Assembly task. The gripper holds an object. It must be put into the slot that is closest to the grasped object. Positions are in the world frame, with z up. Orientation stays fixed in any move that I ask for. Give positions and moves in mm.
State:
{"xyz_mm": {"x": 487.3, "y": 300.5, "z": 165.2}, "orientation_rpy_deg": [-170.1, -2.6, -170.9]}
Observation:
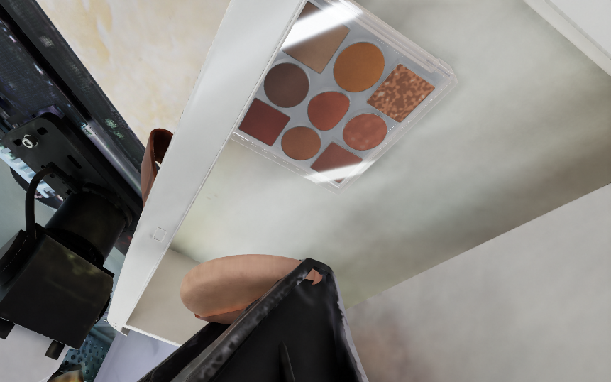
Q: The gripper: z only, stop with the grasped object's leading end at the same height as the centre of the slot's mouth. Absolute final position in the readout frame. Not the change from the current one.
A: {"x": 487.3, "y": 300.5, "z": 154.6}
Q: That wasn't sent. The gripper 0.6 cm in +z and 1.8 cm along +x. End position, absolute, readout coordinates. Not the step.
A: {"x": 505.3, "y": 300.5, "z": 171.2}
